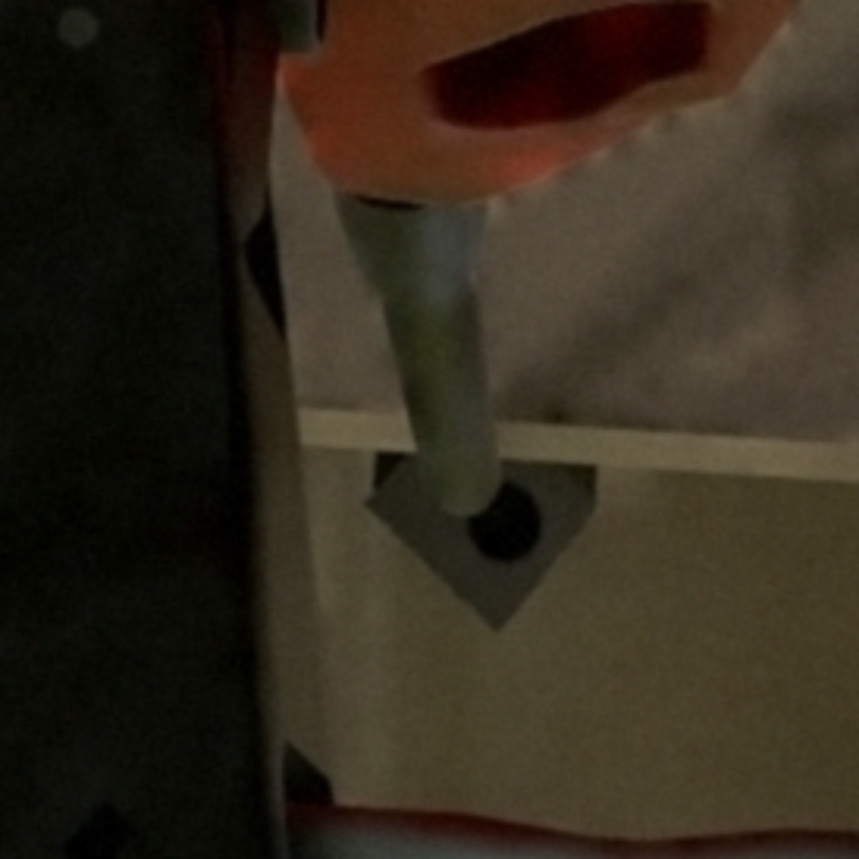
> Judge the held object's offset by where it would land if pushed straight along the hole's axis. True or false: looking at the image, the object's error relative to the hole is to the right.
False

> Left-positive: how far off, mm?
5 mm

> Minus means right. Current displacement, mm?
5 mm

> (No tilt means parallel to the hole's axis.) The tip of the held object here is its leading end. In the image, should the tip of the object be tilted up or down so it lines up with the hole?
up

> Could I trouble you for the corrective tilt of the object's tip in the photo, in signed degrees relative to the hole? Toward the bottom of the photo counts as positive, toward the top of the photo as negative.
-8°

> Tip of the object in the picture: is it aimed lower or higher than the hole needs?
lower
